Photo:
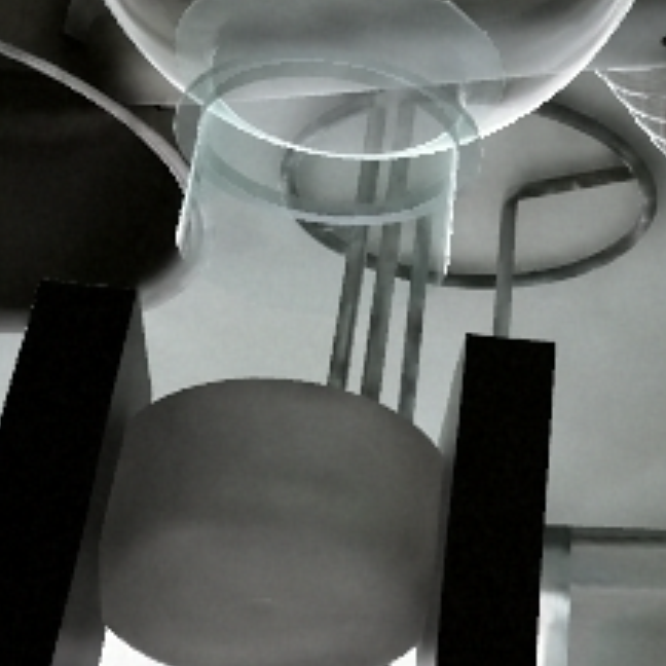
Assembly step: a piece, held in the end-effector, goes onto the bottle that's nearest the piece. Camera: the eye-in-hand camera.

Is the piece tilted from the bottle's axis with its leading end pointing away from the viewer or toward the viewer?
away

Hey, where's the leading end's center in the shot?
[282, 484]

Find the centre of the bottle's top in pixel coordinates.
[329, 152]

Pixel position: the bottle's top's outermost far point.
[318, 225]

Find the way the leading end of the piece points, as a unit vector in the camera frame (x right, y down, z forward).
[-0.01, -0.69, 0.72]

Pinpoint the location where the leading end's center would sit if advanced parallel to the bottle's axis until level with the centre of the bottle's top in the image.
[330, 152]

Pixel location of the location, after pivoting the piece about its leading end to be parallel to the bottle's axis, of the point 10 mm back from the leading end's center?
[265, 607]
